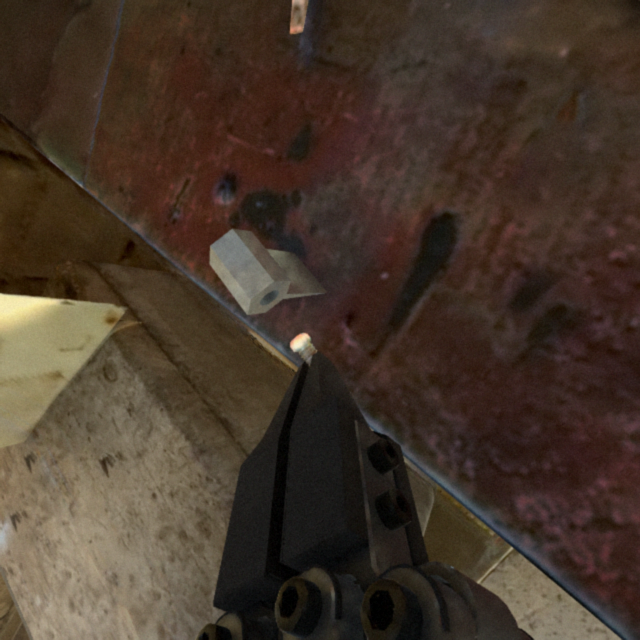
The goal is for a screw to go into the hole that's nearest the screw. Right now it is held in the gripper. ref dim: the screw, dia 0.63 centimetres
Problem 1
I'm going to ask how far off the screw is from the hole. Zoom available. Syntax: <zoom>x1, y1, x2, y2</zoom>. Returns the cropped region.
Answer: <zoom>220, 260, 340, 380</zoom>
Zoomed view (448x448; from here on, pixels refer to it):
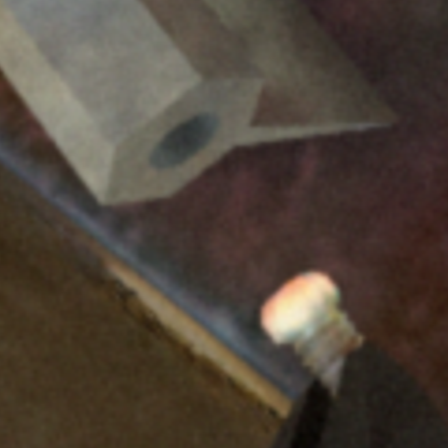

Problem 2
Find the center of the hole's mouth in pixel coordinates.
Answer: (184, 141)

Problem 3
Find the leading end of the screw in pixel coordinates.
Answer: (285, 289)

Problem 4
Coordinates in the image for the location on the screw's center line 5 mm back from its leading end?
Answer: (324, 338)

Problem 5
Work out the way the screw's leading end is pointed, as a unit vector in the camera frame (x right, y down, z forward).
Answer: [-0.62, -0.77, 0.17]

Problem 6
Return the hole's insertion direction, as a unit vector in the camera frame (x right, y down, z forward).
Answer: [-0.60, -0.75, 0.28]

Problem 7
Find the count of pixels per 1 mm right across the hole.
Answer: 11.9

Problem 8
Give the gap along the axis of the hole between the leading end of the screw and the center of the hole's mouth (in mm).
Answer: 16.5

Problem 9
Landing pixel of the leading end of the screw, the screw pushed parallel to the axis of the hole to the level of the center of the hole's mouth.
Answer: (168, 137)

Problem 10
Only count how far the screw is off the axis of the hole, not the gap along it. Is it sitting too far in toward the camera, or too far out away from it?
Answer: Too far in toward the camera

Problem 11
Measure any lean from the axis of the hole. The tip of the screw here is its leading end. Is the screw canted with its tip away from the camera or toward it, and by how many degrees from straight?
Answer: Tip toward the camera, 6.6°

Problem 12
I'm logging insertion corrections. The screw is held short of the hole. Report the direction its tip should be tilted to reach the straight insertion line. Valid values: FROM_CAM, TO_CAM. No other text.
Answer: FROM_CAM

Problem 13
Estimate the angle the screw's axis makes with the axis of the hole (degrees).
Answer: 6.6
